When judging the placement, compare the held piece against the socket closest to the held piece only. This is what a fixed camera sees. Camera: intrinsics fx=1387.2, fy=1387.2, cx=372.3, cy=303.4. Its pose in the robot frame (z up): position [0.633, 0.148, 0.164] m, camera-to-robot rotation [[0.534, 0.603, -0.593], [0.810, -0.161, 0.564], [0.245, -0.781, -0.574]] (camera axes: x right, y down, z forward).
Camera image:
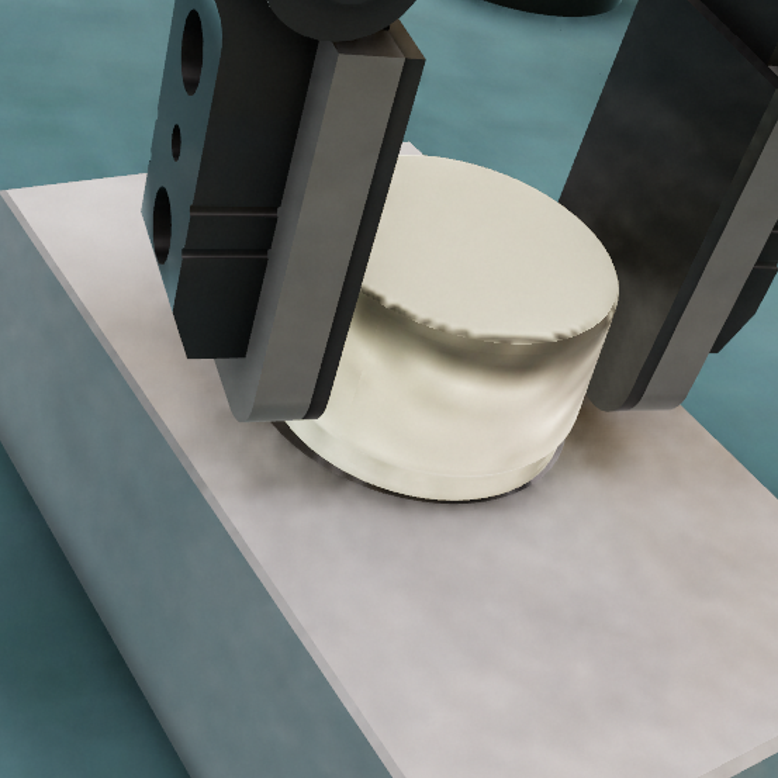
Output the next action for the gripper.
Move the held piece 0.8 mm left and 1.9 mm away from the camera. Then guide it straight in.
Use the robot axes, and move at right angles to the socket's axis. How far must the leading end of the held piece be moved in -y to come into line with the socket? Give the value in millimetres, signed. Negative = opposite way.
-0.9
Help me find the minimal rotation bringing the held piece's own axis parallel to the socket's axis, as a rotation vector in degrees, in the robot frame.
[0, 0, 0]
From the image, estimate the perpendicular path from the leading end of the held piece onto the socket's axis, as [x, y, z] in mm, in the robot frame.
[-1.9, 0.9, 0.0]
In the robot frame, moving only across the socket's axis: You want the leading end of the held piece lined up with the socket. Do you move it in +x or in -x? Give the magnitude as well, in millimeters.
-x, 1.9 mm
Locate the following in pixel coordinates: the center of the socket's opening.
(408, 383)
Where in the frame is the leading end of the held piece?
(413, 393)
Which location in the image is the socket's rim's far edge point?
(438, 296)
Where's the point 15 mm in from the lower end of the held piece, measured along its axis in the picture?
(454, 272)
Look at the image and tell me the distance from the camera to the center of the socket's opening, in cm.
14.0 cm
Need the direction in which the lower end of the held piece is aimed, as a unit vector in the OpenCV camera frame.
[-0.24, 0.78, 0.57]
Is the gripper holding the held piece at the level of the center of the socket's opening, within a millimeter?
Yes
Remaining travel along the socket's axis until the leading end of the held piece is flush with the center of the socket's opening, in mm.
0.6 mm
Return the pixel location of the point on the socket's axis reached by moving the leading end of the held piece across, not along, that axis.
(409, 379)
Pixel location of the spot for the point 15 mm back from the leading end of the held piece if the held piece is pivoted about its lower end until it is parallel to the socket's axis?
(455, 272)
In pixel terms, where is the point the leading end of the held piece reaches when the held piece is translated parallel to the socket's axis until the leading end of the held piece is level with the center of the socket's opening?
(411, 397)
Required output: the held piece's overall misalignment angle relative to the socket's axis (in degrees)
1°
